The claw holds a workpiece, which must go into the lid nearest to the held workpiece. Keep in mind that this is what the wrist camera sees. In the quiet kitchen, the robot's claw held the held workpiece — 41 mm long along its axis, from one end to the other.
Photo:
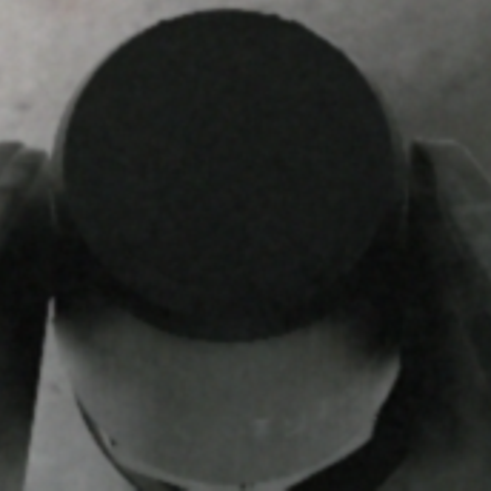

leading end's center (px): [231, 329]
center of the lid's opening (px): [249, 329]
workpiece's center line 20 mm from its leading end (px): [229, 254]
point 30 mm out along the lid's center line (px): [185, 332]
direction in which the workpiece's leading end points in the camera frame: [0.03, 0.53, 0.85]
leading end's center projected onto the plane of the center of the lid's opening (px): [243, 329]
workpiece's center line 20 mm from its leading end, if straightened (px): [186, 332]
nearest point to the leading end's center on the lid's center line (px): [237, 329]

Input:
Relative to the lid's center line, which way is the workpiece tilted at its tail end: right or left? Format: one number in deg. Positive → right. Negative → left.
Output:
9

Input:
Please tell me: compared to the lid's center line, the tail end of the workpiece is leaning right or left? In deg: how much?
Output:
9° right

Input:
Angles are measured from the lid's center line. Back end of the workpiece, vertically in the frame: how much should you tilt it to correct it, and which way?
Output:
18°, down

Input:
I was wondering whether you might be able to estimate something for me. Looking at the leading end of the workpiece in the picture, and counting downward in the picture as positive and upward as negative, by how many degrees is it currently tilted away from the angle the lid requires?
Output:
+18°

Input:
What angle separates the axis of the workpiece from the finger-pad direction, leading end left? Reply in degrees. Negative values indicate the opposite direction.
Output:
1
